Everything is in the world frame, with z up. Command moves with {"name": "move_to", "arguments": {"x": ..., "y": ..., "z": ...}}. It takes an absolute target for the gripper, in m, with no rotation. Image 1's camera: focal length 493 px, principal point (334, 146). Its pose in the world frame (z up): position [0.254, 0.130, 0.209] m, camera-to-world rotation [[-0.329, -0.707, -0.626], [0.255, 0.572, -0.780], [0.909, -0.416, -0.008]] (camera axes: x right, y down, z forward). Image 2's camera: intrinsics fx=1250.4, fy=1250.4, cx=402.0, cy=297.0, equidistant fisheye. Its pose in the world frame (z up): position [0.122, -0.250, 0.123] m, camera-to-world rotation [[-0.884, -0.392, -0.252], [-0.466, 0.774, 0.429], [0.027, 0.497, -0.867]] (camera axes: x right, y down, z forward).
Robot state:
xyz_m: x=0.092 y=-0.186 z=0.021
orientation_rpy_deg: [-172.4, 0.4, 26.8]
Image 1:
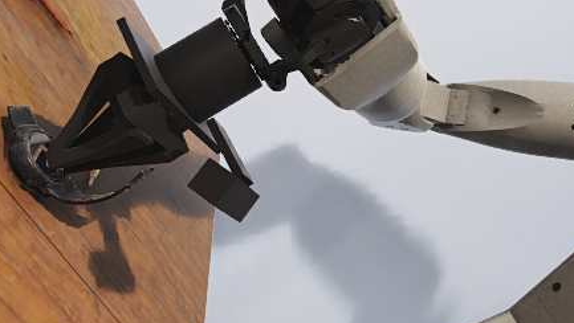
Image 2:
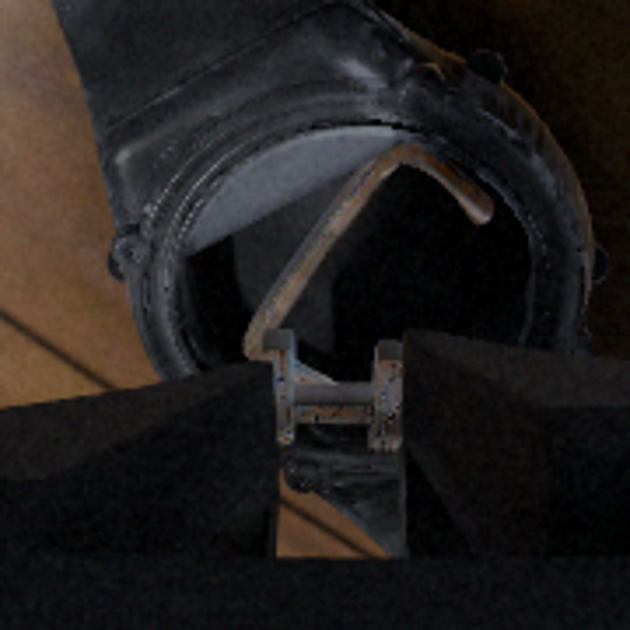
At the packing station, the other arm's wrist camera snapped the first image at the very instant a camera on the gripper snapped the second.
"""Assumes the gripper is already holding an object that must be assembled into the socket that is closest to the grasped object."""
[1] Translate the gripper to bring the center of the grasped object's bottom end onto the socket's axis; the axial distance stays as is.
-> {"name": "move_to", "arguments": {"x": 0.093, "y": -0.193, "z": 0.021}}
